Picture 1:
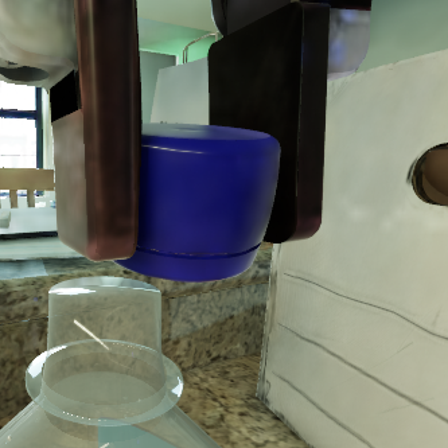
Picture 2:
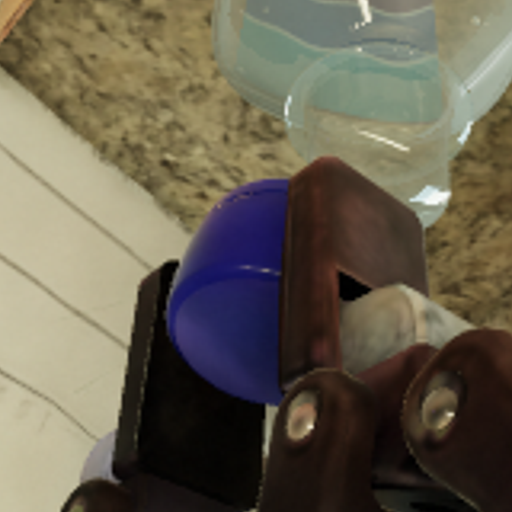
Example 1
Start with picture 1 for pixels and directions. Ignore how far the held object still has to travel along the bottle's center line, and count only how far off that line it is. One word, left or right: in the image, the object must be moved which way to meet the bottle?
left

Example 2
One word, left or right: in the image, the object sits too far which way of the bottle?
right

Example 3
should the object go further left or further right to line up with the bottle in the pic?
further left

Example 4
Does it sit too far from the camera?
No.

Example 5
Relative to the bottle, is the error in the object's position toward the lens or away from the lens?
Toward the lens

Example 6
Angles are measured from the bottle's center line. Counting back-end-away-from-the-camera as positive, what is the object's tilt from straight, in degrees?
-11 degrees

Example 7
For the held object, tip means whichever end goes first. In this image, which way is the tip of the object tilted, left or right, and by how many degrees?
Left, 3 degrees
